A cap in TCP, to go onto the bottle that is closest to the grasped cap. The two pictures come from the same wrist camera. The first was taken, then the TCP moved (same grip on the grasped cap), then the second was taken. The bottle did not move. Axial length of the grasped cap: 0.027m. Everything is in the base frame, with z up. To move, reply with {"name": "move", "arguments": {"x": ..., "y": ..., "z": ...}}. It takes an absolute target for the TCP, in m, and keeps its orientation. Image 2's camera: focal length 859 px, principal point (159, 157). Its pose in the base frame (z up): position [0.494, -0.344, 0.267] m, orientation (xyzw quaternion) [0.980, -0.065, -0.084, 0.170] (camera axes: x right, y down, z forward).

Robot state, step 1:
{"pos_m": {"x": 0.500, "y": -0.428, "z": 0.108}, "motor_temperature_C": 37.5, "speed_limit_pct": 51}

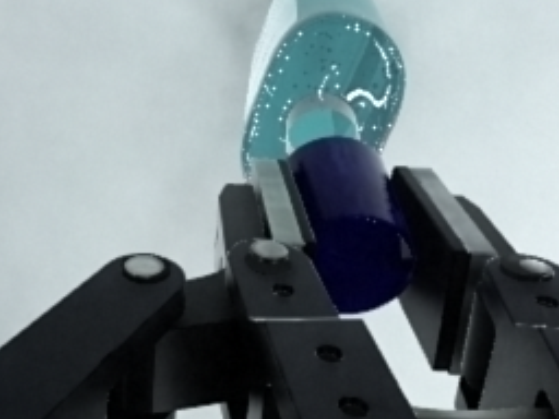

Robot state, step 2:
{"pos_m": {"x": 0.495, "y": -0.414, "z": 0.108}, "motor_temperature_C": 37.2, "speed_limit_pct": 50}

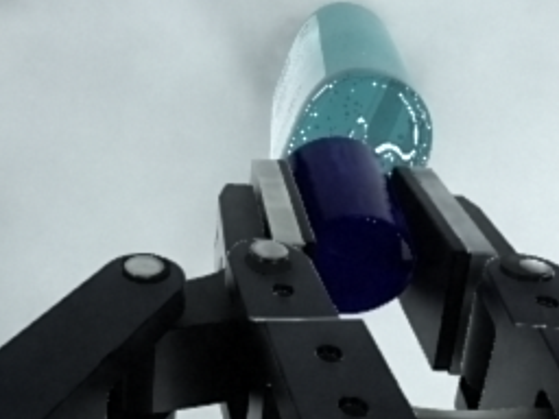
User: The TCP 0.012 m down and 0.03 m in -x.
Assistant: {"name": "move", "arguments": {"x": 0.465, "y": -0.414, "z": 0.096}}

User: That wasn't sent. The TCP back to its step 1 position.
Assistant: {"name": "move", "arguments": {"x": 0.500, "y": -0.428, "z": 0.108}}

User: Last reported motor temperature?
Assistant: 37.2 C
